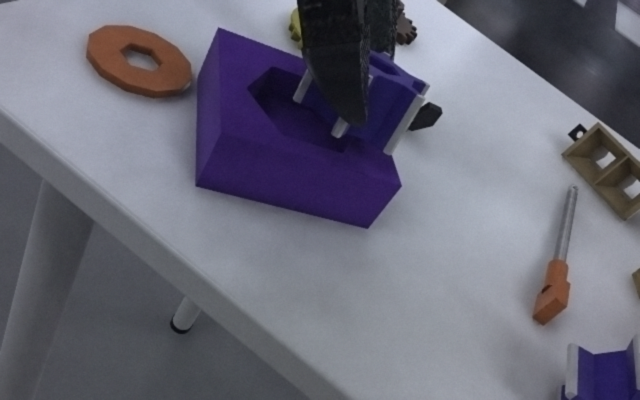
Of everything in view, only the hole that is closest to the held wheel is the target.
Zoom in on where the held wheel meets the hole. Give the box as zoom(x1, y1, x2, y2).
zoom(170, 20, 480, 330)
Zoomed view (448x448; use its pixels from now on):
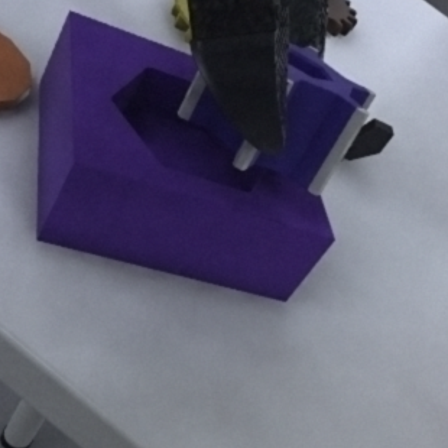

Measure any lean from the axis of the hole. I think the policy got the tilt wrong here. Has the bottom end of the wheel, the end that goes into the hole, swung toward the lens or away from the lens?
toward

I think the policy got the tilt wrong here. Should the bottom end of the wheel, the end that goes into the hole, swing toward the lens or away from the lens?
away

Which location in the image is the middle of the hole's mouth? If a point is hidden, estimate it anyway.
(197, 127)

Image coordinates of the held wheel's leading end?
(256, 143)

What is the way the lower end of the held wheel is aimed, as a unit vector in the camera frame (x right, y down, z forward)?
[-0.44, 0.78, 0.45]

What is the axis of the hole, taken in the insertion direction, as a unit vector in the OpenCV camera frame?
[-0.45, 0.66, 0.60]

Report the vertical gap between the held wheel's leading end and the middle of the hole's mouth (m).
0.0094 m

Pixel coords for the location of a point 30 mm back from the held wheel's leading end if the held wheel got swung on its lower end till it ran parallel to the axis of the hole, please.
(294, 84)

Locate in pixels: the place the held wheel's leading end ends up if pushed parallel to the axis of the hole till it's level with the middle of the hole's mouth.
(245, 160)
